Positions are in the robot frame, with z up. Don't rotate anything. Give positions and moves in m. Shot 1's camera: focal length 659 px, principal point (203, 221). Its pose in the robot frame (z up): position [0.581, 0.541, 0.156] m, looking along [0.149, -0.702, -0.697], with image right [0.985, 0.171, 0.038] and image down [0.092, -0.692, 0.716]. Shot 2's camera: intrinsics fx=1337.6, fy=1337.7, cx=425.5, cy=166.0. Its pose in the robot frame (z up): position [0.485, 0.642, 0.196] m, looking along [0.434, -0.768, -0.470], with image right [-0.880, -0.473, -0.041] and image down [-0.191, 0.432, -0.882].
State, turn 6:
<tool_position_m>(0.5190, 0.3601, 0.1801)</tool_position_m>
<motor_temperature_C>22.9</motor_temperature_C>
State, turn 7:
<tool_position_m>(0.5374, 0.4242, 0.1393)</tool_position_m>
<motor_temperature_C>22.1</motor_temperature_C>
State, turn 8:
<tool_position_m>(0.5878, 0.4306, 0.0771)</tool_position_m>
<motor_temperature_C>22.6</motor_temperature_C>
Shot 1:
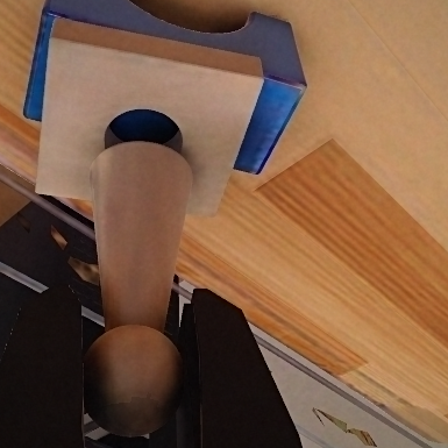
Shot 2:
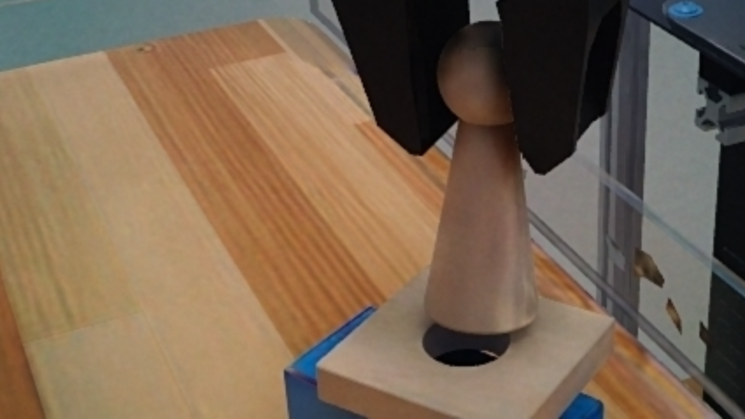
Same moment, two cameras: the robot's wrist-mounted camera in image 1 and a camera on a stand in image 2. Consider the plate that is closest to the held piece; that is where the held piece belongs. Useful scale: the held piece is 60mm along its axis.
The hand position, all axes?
(0.5878, 0.4306, 0.0771)
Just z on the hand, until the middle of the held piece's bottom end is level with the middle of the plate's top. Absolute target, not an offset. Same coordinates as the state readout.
(0.5878, 0.4306, 0.0745)
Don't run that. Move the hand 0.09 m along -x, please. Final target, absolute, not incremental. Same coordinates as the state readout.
(0.4978, 0.4306, 0.0771)
